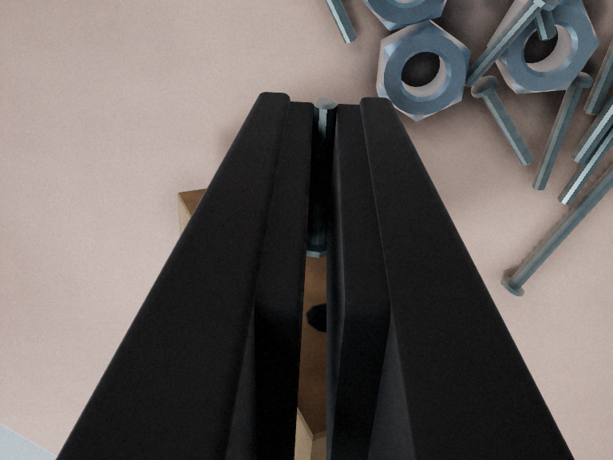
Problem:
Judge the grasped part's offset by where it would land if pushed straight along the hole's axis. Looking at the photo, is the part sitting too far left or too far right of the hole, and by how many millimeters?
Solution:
Too far left, 3.1 mm
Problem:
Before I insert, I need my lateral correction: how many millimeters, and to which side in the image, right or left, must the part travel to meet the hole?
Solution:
3.1 mm, right
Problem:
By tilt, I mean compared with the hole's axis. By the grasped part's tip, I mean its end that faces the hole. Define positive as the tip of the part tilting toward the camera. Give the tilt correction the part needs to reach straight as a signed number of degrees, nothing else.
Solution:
8
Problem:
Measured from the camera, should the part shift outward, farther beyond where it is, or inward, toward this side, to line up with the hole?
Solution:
Inward
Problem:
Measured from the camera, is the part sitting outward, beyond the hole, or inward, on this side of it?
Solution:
Outward
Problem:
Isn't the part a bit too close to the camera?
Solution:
No
